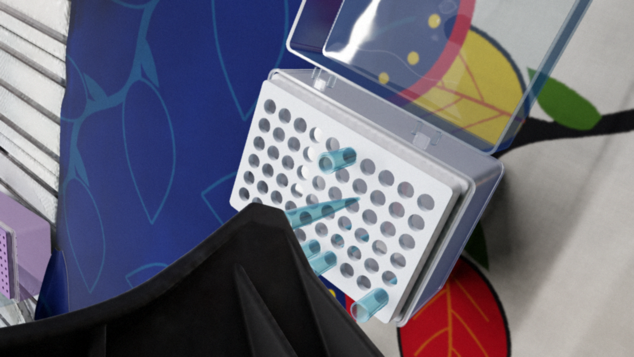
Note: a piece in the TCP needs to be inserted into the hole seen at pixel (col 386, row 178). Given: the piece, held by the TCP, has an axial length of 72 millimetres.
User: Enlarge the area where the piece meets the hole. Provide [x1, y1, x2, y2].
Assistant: [300, 100, 430, 230]
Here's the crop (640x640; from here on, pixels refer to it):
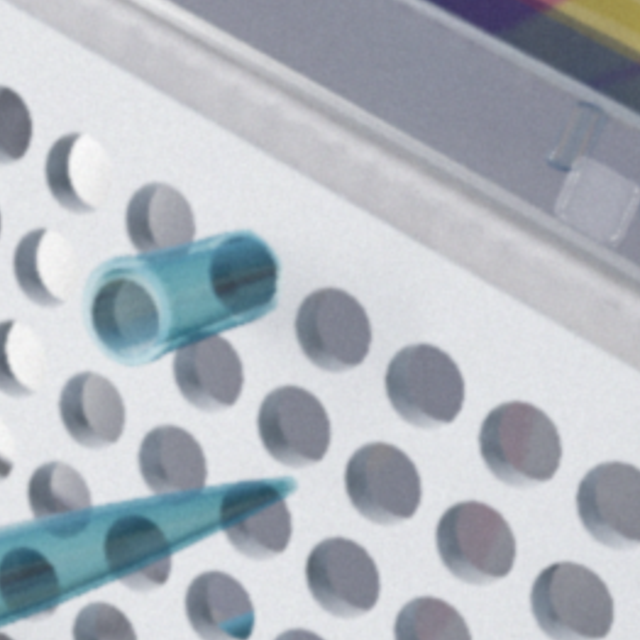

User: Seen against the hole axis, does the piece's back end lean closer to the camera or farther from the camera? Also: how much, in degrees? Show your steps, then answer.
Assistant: Leading end at (290, 484)
30 mm back along its center line: (90, 547)
If it were straight, that would be at (76, 572)
The difference has a component of 21.4 px closer to the camera
At about 10.44 px/mm, that's 21.4 / 10.44 = 2.0 mm
Its back end leans asin(2.0 / 30) = 4° that way, so its leading end points farther from the camera
=> 4° closer

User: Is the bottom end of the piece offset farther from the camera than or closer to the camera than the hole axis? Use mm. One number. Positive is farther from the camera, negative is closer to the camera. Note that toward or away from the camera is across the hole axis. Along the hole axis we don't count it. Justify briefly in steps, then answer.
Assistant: Leading end at (290, 484), hole at (424, 387)
Gap along the axis ≈ 23.6 mm
Pushed straight in, it lands at (428, 427)
Its miss has a component of 11.8 px farther from the camera
Scale that way ≈ 9.53 px/mm
Offset = 11.8 / 9.53 = 1.2 mm
=> 1.2

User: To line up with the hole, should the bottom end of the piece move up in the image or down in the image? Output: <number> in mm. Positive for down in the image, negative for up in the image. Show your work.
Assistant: Leading end at (290, 484), hole at (424, 387)
Gap along the axis ≈ 23.6 mm
Pushed straight in, it lands at (428, 427)
Its miss has a component of 38.7 px down in the image
Scale that way ≈ 11.1 px/mm
Offset = 38.7 / 11.1 = 3.5 mm
=> -3.5

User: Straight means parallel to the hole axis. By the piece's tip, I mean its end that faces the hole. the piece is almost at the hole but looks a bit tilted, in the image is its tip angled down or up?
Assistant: its tip is angled down.

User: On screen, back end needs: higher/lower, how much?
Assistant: Lower, 3°
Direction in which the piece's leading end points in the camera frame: [0.56, -0.12, 0.82]
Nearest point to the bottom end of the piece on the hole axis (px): (285, 441)
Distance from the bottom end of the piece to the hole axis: 3.7 mm
